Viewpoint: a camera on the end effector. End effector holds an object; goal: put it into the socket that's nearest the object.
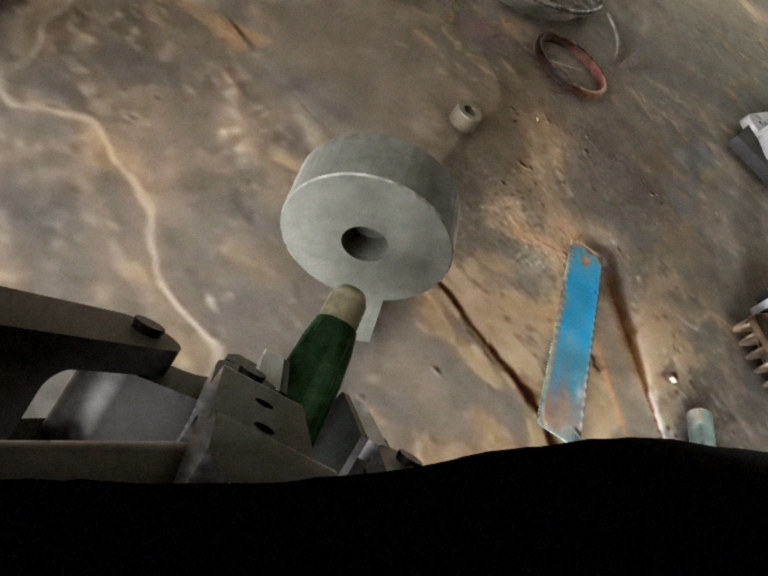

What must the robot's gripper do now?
Tilt the object's tail end 8 deg right and 10 deg closer to the camera, pivoting on its leading end. Move the object 9.1 mm farther from the camera. Then slide it straight in.
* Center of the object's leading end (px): [353, 290]
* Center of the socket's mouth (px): [364, 244]
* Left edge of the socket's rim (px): [341, 237]
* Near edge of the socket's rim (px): [370, 228]
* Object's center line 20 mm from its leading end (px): [324, 350]
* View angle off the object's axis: 63 deg
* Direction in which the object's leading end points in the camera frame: [0.37, -0.80, 0.48]
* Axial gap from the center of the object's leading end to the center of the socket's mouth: 26.4 mm
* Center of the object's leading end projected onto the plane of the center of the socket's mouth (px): [373, 226]
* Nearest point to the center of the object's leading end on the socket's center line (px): [345, 307]
